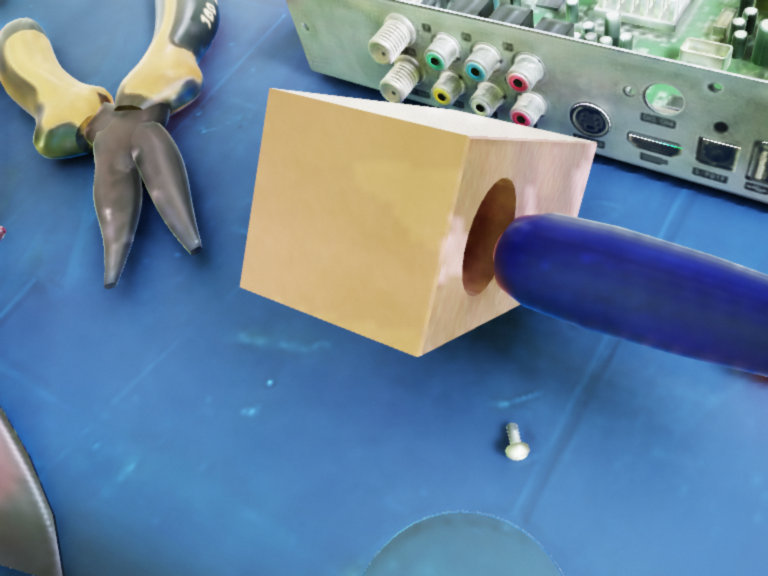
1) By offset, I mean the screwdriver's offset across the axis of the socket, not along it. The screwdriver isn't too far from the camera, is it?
Yes, it is.

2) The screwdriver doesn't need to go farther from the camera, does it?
No, it doesn't.

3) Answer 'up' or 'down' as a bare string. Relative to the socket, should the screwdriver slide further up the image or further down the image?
up

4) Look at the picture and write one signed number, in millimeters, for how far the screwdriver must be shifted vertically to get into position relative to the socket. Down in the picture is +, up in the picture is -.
-1.4 mm

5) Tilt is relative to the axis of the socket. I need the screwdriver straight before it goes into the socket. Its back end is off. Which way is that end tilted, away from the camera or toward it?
Toward the camera.

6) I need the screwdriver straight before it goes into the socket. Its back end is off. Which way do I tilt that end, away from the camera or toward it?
Away from the camera.
